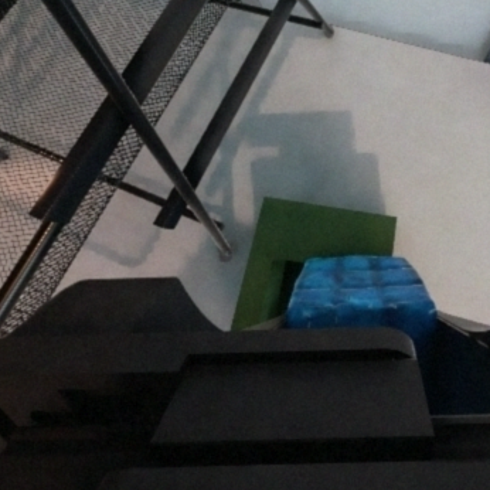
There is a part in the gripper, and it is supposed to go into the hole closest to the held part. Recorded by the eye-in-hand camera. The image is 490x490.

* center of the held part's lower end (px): (357, 304)
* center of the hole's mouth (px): (310, 317)
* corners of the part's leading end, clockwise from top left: (306, 257), (406, 254), (409, 351), (309, 354)
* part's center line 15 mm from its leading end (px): (358, 317)
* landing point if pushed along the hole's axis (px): (358, 301)
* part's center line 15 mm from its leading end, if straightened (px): (356, 309)
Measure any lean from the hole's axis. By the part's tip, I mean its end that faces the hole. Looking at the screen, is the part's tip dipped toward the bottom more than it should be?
No
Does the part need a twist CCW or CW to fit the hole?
It needs a 10° twist CW.
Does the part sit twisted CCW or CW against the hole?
It sits twisted 10° CCW.
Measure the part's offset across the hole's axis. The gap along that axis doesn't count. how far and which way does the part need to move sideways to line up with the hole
31.3 mm left
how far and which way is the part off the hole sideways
31.3 mm right
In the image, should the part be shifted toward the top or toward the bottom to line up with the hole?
Toward the bottom
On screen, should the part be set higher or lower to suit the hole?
lower
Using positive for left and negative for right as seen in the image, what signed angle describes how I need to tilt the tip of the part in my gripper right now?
-5°
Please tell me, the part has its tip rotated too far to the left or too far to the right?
Too far to the left.
